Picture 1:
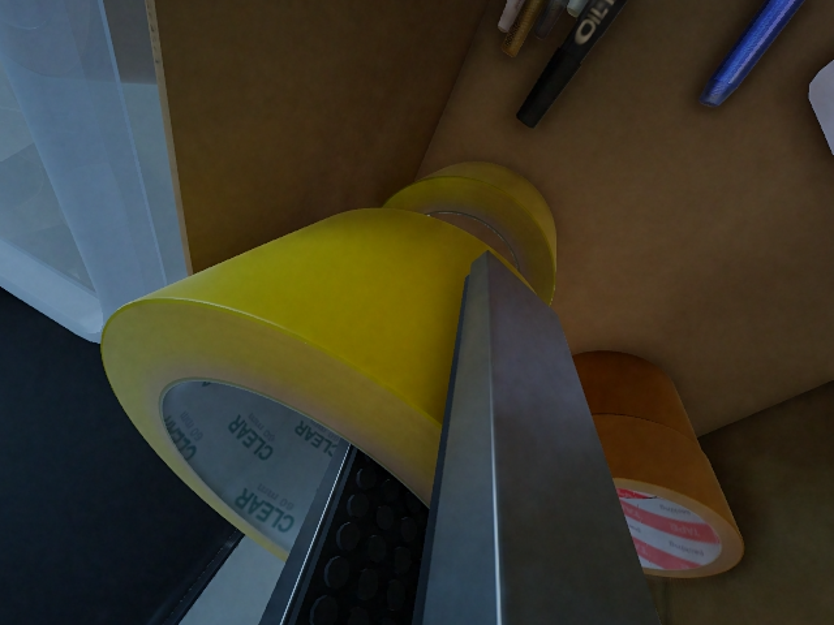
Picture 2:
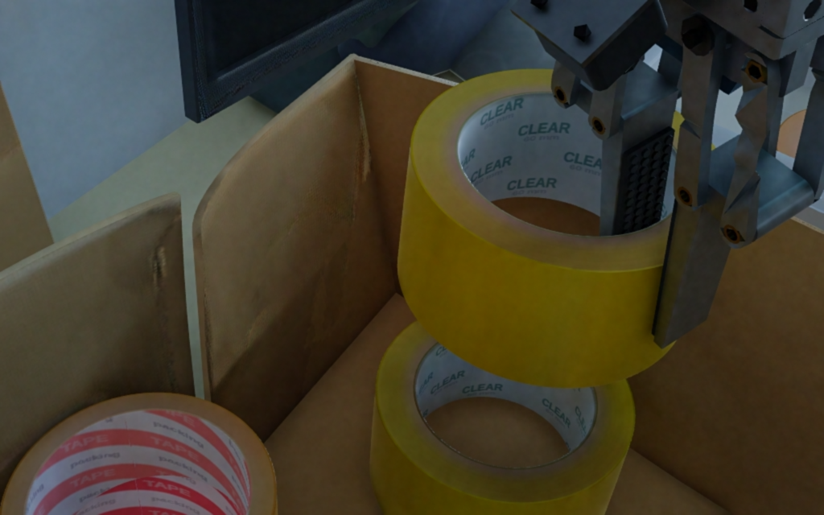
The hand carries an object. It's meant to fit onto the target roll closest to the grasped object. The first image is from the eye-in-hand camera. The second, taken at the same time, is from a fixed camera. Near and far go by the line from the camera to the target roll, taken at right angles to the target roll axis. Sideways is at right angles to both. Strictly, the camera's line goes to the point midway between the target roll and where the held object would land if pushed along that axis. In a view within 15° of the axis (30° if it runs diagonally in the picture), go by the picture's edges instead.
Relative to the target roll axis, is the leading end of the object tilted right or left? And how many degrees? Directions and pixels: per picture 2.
Left, 1.0°
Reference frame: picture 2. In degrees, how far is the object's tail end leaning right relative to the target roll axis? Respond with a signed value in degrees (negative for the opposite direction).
1.0
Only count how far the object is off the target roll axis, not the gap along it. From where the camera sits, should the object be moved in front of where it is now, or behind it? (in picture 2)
behind
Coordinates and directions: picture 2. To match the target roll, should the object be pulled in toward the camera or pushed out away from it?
Pushed out
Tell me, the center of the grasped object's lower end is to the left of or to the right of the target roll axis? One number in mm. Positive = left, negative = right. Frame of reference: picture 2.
-4
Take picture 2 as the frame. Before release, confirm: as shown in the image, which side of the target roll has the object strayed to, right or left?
Right
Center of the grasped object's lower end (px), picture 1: [399, 359]
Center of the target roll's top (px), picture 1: [448, 281]
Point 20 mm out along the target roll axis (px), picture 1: [438, 296]
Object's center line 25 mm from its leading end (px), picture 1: [370, 405]
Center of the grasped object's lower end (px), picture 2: [541, 274]
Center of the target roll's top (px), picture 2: [505, 392]
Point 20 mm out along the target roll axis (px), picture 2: [511, 364]
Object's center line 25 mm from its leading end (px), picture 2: [553, 229]
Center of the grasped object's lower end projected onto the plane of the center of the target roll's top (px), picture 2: [513, 399]
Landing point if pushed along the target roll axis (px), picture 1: [453, 276]
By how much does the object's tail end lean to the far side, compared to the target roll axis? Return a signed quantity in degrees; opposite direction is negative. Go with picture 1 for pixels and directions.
-1.4
